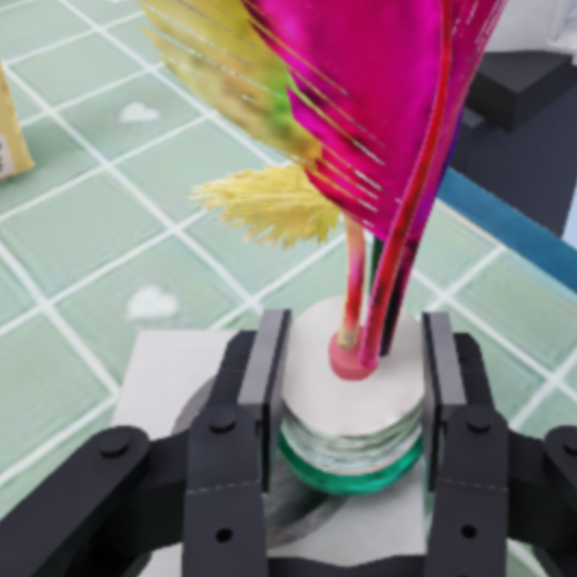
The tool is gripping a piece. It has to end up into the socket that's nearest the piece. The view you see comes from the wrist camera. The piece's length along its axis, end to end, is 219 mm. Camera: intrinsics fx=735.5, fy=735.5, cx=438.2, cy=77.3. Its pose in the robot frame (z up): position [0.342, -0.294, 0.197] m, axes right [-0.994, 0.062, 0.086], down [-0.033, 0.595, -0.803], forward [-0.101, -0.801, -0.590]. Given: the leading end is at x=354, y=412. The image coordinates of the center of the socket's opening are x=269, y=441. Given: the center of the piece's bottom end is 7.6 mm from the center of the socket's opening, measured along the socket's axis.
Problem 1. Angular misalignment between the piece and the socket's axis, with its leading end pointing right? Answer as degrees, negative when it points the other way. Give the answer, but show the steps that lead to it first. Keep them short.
Leading end at x=354, y=412
50 mm back along its center line: x=353, y=294
If it were straight, that would be at x=358, y=292
The difference has a component of 4.7 px left
At about 4.56 px/mm, that's 4.7 / 4.56 = 1.0 mm
Its upper end leans asin(1.0 / 50) = 1° that way, so its leading end points right
=> +1
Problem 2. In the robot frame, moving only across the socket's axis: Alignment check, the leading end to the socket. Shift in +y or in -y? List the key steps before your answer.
Move right ≈ -22.1 mm, along [-0.99, -0.10, 0.00]
Move away from the camera ≈ -0.9 mm, along [0.10, -0.99, 0.00]
y: -22.1 × -0.1 + -0.9 × -0.99 = 3.1 mm
=> +y
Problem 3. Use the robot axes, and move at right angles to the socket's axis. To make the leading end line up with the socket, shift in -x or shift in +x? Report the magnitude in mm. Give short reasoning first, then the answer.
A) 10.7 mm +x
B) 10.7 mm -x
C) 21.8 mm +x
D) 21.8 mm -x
Move right ≈ -22.1 mm, along [-0.99, -0.10, 0.00]
Move away from the camera ≈ -0.9 mm, along [0.10, -0.99, 0.00]
x: -22.1 × -0.99 + -0.9 × 0.1 = 21.8 mm
=> C
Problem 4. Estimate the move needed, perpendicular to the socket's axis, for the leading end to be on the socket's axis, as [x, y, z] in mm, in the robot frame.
[21.8, 3.2, 0.0]
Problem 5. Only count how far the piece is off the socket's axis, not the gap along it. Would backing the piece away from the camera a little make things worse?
Yes
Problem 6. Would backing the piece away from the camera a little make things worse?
Yes
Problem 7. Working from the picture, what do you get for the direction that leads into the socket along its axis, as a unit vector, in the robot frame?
[0.00, 0.00, -1.00]
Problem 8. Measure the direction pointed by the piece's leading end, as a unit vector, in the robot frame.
[-0.02, -0.01, -1.00]
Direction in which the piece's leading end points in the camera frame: [-0.07, 0.80, 0.60]
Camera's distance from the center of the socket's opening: 21.9 cm
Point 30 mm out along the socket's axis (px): x=262, y=376
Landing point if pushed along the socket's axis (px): x=353, y=428
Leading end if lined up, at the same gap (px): x=267, y=425
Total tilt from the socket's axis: 1 degree
